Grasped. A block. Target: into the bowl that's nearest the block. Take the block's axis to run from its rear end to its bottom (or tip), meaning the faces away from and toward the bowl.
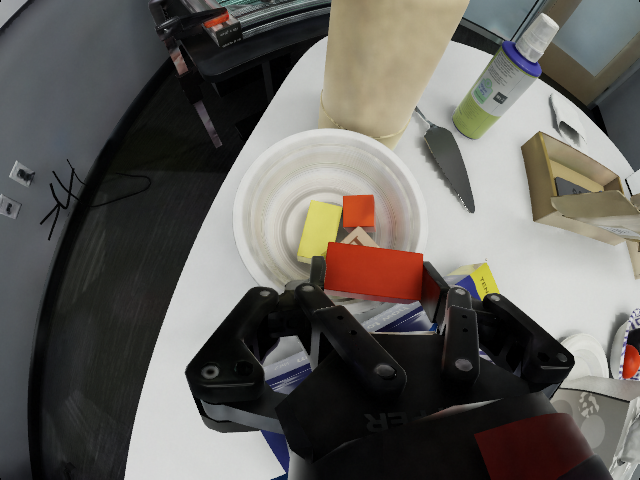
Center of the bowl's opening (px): x=334, y=211
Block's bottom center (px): x=368, y=278
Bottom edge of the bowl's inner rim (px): x=335, y=305
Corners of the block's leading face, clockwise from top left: x=328, y=252, x=411, y=263, x=409, y=304, x=322, y=294
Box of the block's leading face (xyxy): [322, 252, 411, 304]
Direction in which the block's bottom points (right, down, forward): [0.04, 0.33, 0.94]
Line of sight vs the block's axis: 14 degrees
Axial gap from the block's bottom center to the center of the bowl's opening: 14.6 mm
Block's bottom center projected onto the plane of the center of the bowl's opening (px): x=364, y=281
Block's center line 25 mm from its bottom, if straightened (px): x=378, y=274
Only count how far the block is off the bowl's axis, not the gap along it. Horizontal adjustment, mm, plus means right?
-21.3 mm
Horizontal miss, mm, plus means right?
21.3 mm
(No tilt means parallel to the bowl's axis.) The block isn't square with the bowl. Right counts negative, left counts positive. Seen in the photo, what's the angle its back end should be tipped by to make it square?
-5°
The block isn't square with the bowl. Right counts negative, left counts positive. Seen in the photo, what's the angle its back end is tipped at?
5°
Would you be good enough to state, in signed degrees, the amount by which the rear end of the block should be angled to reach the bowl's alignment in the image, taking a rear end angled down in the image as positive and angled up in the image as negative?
+5°
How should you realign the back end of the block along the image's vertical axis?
Tilt it down
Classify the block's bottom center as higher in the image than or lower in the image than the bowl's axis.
Lower
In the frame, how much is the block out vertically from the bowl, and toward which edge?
52.7 mm, toward the bottom edge
